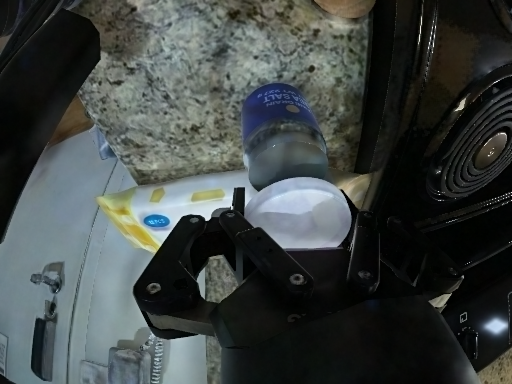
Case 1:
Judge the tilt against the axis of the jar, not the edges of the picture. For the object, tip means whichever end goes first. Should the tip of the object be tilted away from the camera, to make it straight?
No
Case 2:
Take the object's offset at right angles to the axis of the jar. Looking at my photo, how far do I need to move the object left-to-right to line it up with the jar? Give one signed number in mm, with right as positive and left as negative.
+3 mm
